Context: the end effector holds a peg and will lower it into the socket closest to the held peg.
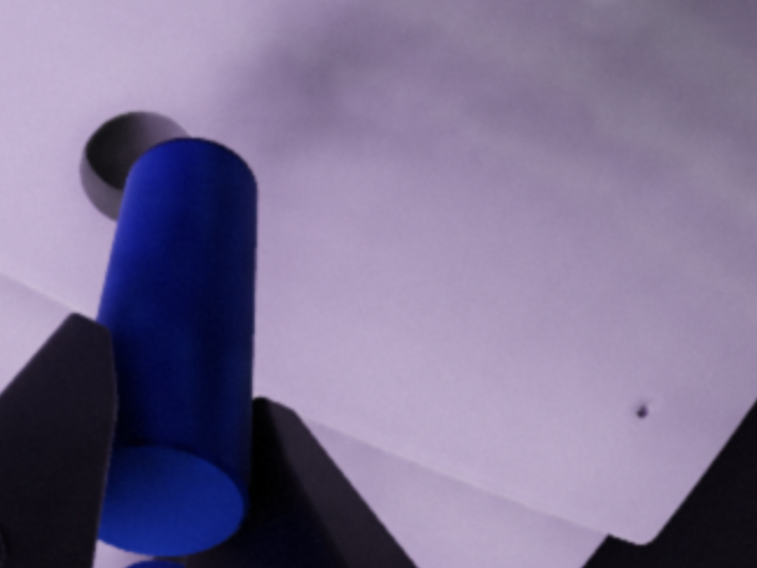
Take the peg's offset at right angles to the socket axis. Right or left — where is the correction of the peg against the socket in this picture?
Left
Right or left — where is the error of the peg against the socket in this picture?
Right
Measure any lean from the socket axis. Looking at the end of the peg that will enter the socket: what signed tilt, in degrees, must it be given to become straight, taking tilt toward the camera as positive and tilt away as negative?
-13°
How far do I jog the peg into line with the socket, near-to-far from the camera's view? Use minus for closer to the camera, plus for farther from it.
+2.5 mm
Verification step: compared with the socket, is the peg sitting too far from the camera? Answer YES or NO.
NO
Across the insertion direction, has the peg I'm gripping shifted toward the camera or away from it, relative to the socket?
It has shifted toward the camera.
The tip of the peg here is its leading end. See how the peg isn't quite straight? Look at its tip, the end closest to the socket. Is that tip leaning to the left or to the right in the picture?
Right
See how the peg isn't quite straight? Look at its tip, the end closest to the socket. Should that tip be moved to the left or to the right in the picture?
Left
